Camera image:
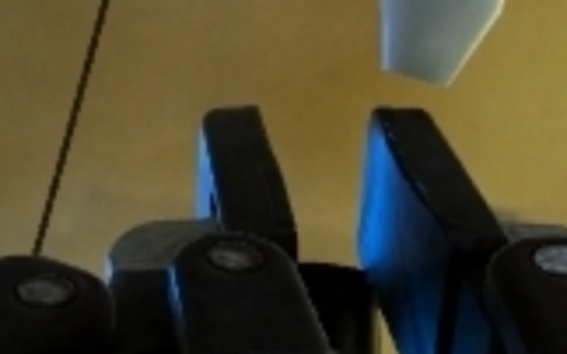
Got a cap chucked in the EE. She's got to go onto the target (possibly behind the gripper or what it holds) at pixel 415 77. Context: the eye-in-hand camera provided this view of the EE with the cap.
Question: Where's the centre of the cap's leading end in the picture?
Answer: (313, 274)
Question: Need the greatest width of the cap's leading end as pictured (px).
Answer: 129 px
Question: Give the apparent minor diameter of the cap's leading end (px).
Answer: 27 px
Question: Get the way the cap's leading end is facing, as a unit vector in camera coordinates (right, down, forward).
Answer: [0.02, -1.00, -0.09]
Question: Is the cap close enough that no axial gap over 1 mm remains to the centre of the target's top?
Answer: No
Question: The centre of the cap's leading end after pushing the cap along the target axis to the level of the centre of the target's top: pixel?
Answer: (376, 67)
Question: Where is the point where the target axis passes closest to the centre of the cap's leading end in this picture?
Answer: (352, 282)
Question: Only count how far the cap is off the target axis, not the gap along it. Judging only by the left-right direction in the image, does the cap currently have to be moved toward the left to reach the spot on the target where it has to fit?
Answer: No
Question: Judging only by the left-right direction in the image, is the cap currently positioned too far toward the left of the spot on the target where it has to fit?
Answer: Yes
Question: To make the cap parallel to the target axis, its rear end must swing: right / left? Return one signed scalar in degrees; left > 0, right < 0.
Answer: 14.1
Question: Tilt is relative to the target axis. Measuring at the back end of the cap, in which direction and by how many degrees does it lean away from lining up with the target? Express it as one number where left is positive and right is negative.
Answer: -14.1°
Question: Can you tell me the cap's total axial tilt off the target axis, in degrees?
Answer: 14.2°
